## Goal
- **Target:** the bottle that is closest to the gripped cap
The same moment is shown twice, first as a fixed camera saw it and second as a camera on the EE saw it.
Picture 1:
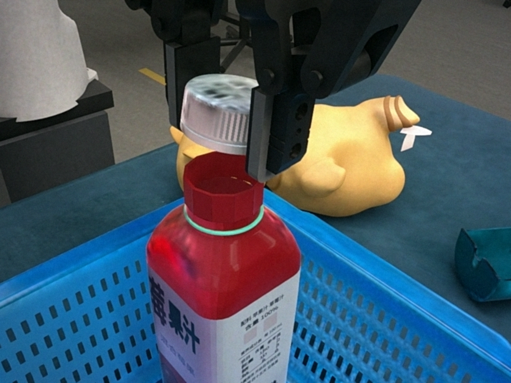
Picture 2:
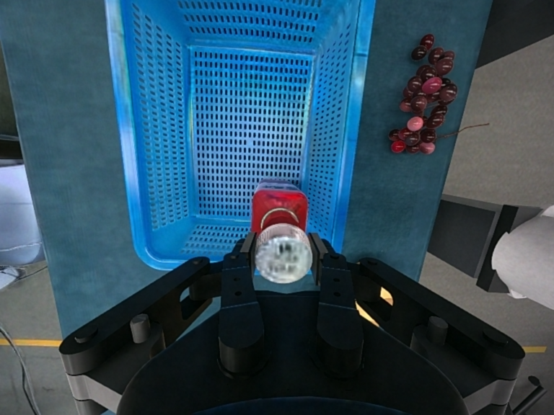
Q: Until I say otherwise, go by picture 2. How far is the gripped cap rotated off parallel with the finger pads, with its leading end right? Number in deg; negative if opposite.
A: -1
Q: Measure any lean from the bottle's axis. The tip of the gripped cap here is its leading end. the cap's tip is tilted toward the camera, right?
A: yes
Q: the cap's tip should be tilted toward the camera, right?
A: no
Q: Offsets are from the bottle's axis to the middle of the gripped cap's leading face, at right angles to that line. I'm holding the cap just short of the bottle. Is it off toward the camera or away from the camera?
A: It's off away from the camera.
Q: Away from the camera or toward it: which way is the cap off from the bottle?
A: away
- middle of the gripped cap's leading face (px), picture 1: [230, 130]
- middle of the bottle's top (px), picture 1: [224, 172]
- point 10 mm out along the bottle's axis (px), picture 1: [224, 151]
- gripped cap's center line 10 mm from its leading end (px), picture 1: [234, 107]
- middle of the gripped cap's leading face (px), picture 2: [282, 247]
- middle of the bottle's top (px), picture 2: [281, 234]
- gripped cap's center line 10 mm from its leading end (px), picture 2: [283, 255]
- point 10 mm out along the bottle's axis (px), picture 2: [282, 238]
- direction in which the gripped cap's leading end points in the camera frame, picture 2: [0.00, -0.38, 0.93]
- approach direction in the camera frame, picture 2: [-0.04, -0.23, 0.97]
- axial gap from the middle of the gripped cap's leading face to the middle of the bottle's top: 18.4 mm
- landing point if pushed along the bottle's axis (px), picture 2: [281, 238]
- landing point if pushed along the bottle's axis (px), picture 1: [230, 169]
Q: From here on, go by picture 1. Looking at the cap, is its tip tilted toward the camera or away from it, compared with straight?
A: toward
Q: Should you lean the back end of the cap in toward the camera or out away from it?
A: toward
